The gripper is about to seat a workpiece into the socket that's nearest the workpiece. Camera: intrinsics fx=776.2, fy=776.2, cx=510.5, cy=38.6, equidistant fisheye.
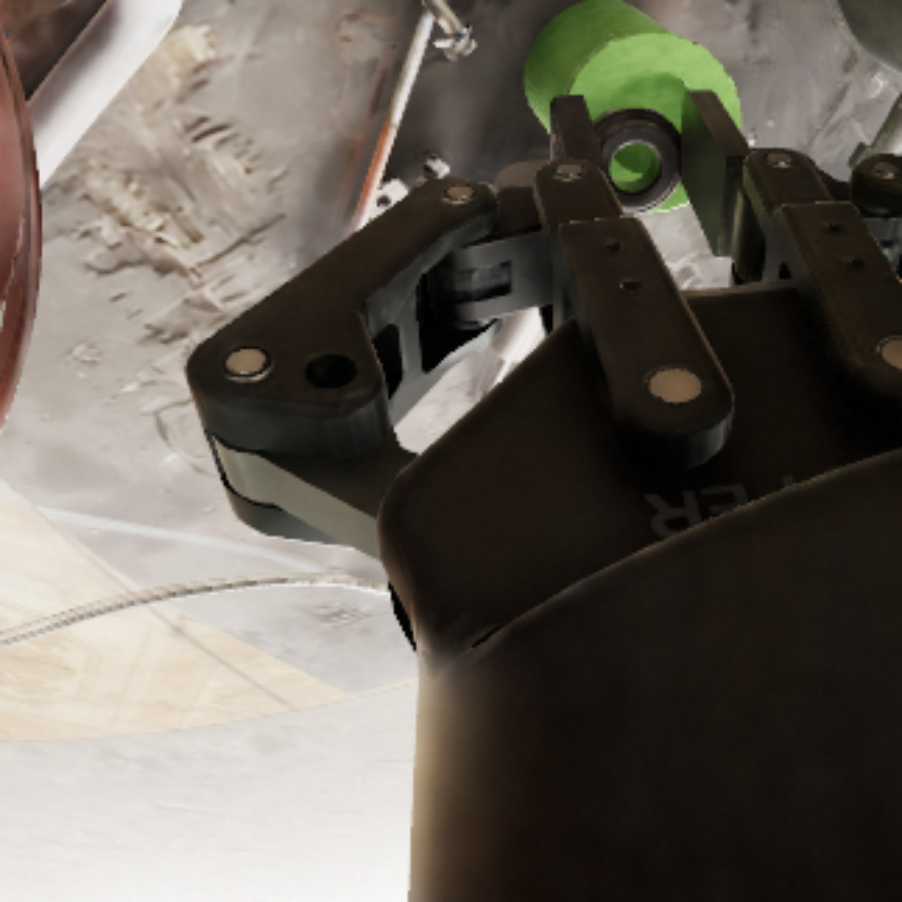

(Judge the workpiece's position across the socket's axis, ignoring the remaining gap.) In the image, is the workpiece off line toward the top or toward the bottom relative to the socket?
Toward the bottom
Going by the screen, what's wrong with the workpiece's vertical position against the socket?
It's low
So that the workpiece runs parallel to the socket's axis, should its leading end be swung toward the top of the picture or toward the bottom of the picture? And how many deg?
3.8° down
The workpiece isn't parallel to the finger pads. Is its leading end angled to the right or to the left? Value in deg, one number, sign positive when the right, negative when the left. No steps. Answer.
-0.1
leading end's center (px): [627, 157]
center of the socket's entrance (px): [653, 123]
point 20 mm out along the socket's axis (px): [667, 134]
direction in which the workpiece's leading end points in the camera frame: [-0.02, -0.07, 1.00]
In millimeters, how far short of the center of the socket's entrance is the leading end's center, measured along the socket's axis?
Can't tell exactly when looking along the axis: probably 6 to 26 mm. A side view would settle it.
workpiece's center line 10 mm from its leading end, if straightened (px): [633, 165]
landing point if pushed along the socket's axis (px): [621, 149]
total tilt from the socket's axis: 4.6°
